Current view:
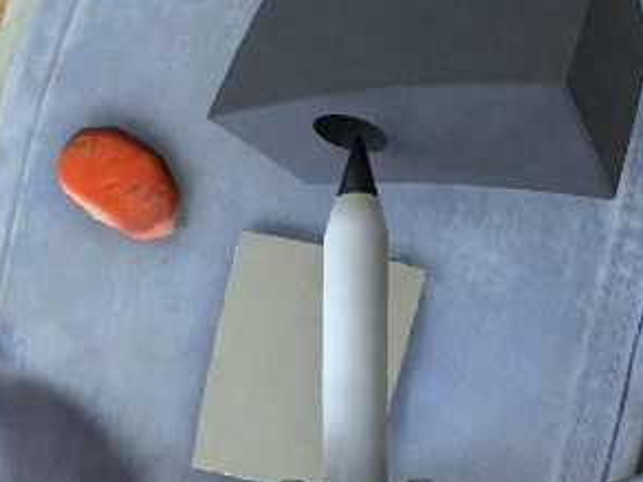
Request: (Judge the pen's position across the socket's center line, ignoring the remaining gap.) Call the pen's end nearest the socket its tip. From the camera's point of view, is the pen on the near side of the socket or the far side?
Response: The near side.

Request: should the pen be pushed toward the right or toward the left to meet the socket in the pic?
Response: toward the left

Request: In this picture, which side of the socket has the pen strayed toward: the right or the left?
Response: It has strayed toward the right.

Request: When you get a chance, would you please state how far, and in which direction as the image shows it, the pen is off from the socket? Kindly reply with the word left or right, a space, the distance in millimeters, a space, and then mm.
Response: right 1.1 mm

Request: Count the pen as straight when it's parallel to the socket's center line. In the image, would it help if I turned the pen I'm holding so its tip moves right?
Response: Yes

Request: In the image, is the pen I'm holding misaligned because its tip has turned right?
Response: No
